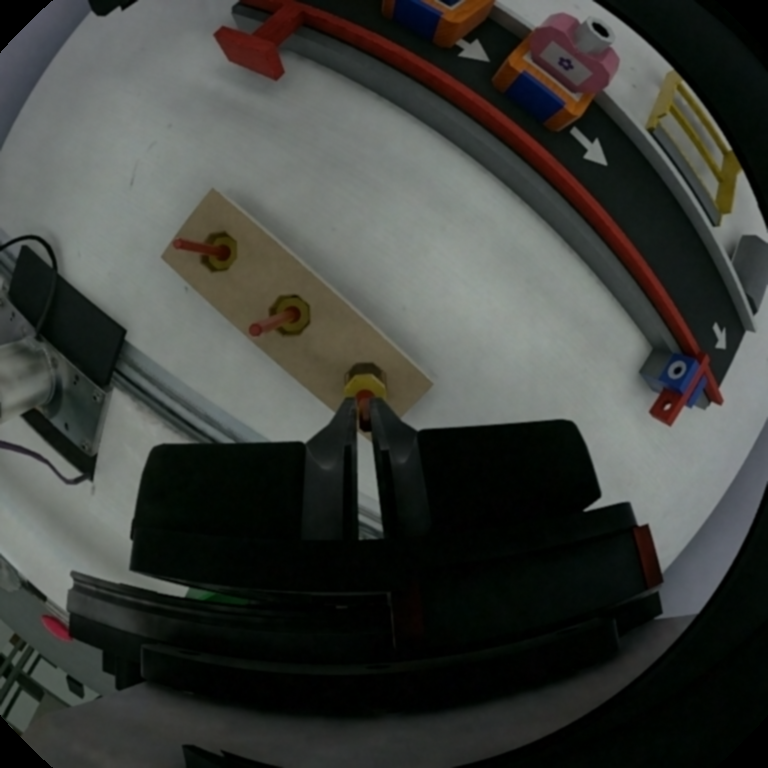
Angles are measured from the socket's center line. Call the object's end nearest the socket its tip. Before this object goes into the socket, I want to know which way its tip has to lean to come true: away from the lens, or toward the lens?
Toward the lens
